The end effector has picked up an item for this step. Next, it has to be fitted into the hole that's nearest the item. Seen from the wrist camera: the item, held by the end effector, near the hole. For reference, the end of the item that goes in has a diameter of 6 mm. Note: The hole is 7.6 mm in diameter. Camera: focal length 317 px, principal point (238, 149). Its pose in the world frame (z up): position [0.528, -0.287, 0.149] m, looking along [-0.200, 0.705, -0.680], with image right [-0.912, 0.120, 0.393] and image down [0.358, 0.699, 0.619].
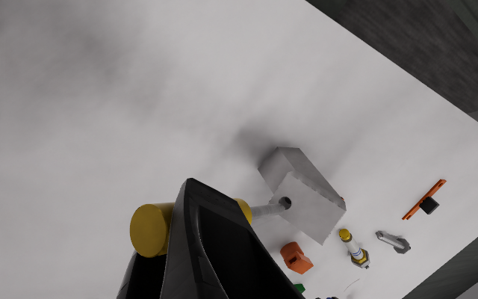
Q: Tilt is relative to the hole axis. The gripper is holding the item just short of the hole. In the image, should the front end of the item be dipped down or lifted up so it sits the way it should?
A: up

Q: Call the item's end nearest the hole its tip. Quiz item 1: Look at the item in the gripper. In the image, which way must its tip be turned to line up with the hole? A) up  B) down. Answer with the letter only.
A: A

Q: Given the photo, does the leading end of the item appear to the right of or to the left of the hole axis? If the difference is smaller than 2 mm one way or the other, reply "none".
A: none

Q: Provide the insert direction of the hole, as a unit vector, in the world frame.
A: [-0.46, 0.72, -0.52]

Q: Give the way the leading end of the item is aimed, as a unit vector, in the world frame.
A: [-0.59, 0.73, -0.33]

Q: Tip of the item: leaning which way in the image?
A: Right

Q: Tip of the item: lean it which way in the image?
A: Left

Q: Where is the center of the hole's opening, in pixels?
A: (284, 203)

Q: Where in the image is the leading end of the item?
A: (283, 208)

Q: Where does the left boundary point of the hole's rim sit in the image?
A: (278, 202)

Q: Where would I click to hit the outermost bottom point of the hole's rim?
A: (284, 209)

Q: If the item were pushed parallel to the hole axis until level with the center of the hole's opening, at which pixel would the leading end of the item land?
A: (284, 206)

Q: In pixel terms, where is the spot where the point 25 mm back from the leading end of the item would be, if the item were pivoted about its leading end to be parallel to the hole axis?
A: (274, 216)
